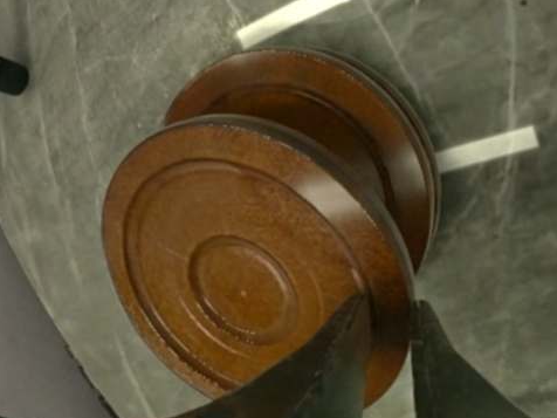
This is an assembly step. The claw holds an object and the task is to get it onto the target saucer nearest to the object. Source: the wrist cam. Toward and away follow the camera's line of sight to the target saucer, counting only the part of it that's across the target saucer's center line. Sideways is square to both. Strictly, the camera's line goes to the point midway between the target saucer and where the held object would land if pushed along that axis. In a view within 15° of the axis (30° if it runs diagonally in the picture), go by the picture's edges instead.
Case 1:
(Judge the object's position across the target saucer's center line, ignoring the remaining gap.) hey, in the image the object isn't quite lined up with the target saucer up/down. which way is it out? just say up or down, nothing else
down
